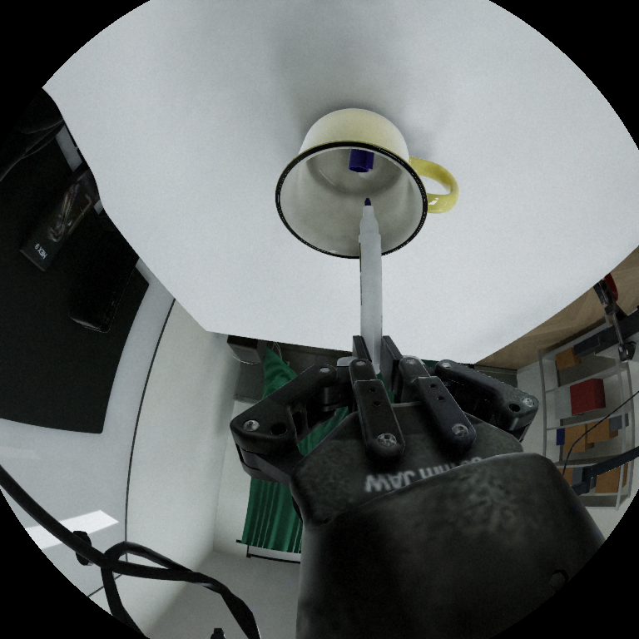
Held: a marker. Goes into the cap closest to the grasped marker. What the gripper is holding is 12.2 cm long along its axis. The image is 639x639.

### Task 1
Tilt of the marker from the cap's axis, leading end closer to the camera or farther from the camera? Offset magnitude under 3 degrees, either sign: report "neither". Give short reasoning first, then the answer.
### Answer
If it were straight, the marker would be seen about 79° from end-on
It's seen about 66° from end-on
Its rear end leans 79 - 66 = 13° closer to the camera, so its leading end points farther from the camera
Answer: Farther
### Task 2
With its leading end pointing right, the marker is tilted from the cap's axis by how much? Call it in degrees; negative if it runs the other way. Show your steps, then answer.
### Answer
Leading end at [367, 197]
50 mm back along its center line: [370, 266]
If it were straight, that would be at [357, 266]
The difference has a component of 12.4 px right
At about 1.44 px/mm, that's 12.4 / 1.44 = 8.6 mm
Its rear end leans asin(8.6 / 50) = 10° that way, so its leading end points left
Answer: -10
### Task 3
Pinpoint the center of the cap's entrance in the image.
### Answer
[358, 169]
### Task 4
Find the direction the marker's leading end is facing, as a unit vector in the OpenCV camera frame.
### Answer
[-0.01, -1.00, -0.06]
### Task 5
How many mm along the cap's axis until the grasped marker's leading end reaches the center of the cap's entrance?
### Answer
21.9 mm
